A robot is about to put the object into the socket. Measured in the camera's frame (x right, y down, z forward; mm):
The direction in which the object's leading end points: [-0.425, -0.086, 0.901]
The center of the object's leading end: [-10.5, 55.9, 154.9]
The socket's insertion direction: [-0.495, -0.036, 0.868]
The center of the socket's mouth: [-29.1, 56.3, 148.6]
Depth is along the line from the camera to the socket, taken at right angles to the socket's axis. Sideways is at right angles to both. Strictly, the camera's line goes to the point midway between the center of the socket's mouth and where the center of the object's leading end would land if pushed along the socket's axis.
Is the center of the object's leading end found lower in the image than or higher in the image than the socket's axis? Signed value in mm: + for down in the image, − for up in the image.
-14.4
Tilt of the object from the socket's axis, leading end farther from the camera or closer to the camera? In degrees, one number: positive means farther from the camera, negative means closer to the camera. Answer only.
0.9
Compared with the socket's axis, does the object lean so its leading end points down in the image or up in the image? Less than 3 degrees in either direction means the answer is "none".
up
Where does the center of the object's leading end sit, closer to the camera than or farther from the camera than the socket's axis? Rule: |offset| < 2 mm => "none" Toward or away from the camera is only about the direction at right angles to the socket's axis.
farther
